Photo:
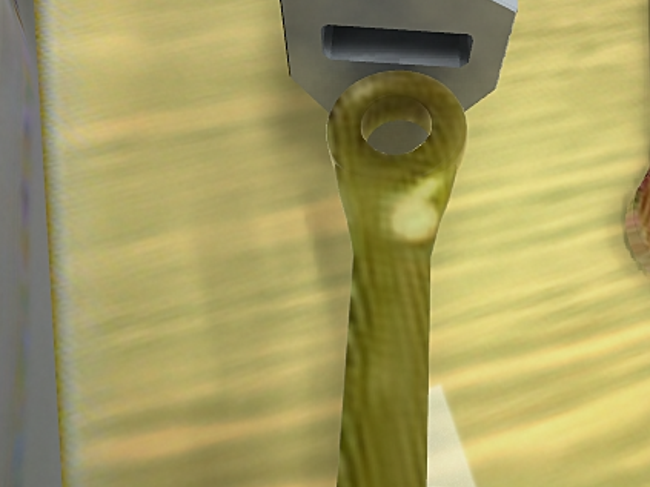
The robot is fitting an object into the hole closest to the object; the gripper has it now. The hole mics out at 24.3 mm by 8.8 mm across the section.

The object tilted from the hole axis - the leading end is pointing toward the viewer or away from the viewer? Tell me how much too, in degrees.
Away, 1°

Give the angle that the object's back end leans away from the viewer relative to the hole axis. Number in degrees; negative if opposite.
-1

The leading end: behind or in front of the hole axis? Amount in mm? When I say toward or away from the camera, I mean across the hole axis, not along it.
Behind, 8.5 mm

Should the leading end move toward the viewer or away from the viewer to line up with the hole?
Toward

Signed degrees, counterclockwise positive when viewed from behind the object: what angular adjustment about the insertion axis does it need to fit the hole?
-6

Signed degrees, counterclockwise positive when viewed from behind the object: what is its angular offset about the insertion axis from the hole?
+6

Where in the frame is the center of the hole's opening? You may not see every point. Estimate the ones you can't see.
(396, 46)

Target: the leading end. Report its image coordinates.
(399, 80)

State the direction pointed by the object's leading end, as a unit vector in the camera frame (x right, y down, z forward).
[-0.01, -0.86, 0.52]

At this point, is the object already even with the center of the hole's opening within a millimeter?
Yes

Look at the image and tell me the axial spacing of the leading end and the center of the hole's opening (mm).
0.5 mm

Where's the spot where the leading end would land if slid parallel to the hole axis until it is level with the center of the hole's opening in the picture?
(399, 78)

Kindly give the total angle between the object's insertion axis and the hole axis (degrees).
1°
